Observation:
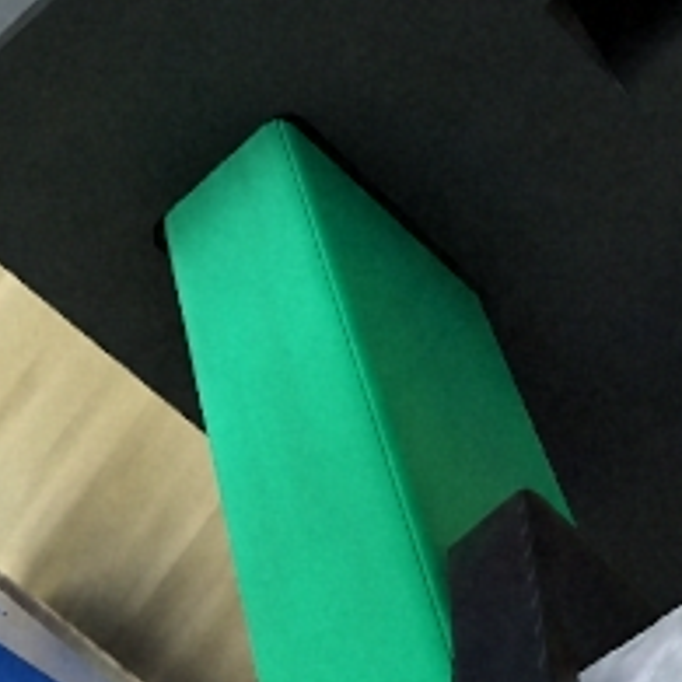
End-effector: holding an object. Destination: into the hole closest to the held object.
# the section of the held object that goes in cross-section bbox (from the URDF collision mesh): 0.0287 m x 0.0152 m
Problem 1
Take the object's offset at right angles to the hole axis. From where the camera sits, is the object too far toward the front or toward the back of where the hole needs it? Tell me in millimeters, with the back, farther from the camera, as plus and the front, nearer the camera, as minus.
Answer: -1.9 mm
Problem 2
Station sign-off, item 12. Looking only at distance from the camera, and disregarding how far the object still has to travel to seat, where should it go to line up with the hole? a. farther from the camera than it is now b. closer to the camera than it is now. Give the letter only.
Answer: a
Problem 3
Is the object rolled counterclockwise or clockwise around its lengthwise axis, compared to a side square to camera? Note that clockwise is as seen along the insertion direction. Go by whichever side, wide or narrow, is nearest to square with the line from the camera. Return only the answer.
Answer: Counterclockwise
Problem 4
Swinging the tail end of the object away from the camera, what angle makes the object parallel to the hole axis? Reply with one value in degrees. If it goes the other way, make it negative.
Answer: 0
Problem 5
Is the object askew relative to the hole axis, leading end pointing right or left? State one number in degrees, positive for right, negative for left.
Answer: 0
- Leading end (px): (325,264)
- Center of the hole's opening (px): (331,275)
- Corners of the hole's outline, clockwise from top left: (141,234), (288,103), (511,314), (371,434)
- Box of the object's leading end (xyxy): [154, 109, 487, 408]
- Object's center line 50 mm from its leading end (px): (426,581)
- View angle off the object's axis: 29°
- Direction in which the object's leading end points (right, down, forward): [-0.19, -0.47, 0.86]
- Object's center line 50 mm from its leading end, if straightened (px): (428,585)
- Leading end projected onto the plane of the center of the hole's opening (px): (323,259)
